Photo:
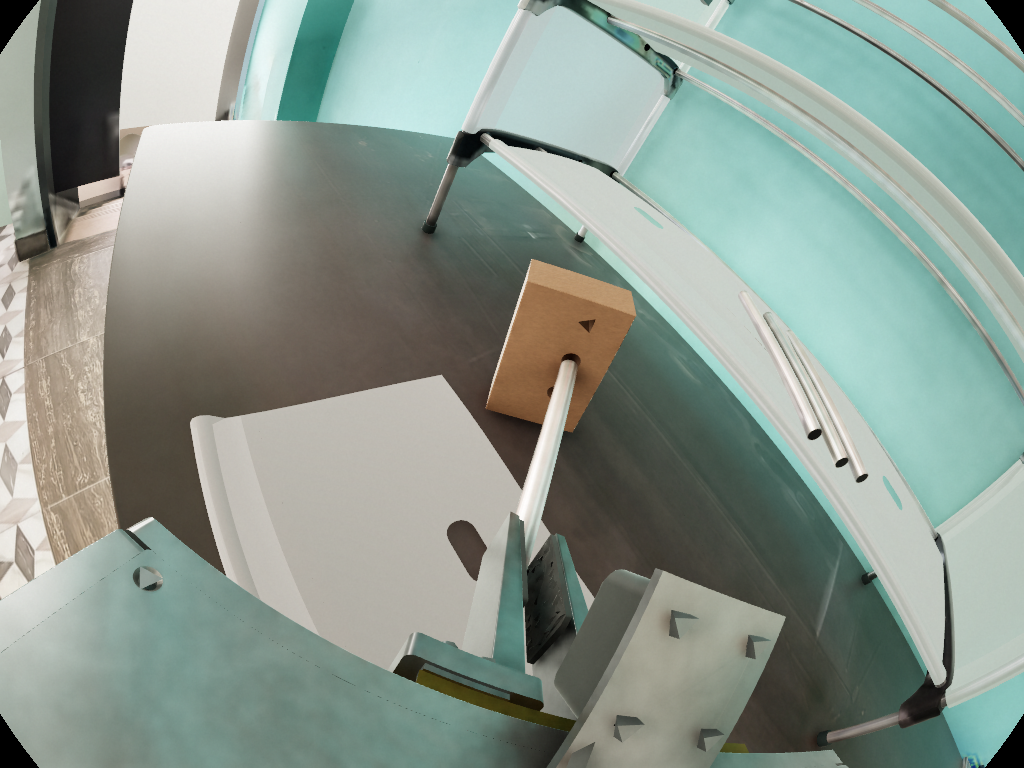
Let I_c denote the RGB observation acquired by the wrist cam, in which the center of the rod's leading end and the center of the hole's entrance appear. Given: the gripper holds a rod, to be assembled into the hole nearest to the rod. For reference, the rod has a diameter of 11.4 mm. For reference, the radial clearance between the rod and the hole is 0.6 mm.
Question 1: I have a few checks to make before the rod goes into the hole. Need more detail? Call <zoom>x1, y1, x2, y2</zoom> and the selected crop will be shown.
<zoom>510, 340, 610, 440</zoom>
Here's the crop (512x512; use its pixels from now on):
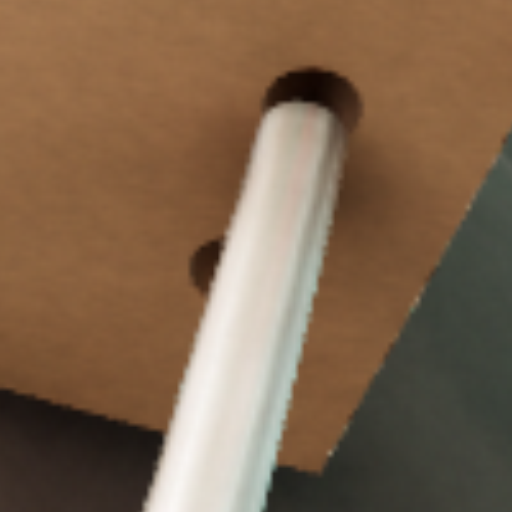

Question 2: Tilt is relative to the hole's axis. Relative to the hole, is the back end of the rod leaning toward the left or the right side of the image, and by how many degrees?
Toward the left side, 7 degrees

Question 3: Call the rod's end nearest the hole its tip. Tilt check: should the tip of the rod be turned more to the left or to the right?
left

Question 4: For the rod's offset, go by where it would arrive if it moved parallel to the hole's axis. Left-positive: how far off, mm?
1.1 mm

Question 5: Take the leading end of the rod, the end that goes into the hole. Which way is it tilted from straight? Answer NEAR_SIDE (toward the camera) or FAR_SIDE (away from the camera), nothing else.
FAR_SIDE

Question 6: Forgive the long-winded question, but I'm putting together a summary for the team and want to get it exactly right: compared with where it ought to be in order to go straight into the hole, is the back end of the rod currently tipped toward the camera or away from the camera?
Toward

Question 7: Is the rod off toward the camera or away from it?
away

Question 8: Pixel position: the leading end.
(302, 139)

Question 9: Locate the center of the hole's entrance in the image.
(312, 108)

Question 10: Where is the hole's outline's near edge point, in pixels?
(313, 67)

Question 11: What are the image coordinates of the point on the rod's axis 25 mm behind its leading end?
(272, 255)

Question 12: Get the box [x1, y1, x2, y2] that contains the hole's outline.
[262, 68, 362, 147]

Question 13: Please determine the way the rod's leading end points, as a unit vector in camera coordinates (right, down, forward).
[0.25, -0.57, 0.78]

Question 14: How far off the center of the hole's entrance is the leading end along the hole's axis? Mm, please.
1.4 mm

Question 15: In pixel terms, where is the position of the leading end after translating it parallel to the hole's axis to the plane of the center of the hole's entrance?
(302, 132)
